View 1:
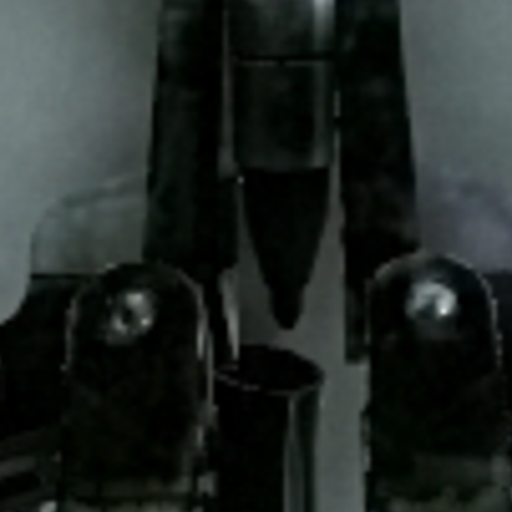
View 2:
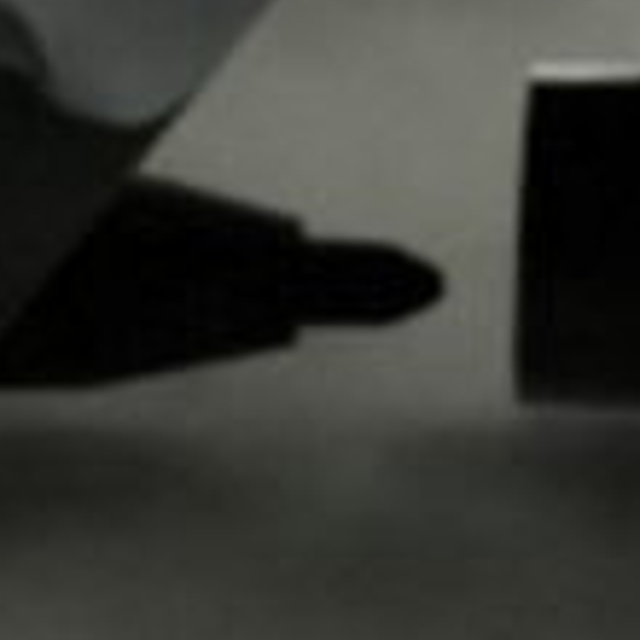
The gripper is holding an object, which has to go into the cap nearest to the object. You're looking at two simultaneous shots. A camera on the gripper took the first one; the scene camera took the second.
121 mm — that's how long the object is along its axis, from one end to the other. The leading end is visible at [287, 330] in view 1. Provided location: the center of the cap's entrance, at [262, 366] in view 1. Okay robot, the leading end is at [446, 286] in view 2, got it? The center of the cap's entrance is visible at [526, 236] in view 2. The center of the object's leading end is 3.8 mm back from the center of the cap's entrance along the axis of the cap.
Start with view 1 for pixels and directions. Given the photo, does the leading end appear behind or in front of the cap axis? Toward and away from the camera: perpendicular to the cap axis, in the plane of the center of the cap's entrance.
Behind
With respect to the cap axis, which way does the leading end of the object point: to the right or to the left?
Right
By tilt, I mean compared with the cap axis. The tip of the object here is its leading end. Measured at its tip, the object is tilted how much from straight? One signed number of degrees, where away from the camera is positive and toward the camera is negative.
+7°
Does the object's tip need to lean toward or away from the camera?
It needs to lean toward the camera.
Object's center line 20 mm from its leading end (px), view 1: [285, 178]
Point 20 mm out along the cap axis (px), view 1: [293, 211]
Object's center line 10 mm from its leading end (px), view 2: [226, 278]
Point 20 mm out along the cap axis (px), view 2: [76, 222]
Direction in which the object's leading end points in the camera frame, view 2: [0.95, 0.07, 0.31]
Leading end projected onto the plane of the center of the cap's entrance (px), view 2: [528, 289]
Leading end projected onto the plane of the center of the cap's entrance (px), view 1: [281, 358]
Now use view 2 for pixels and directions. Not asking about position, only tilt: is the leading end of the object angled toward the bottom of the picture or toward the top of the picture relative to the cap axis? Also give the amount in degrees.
1° down
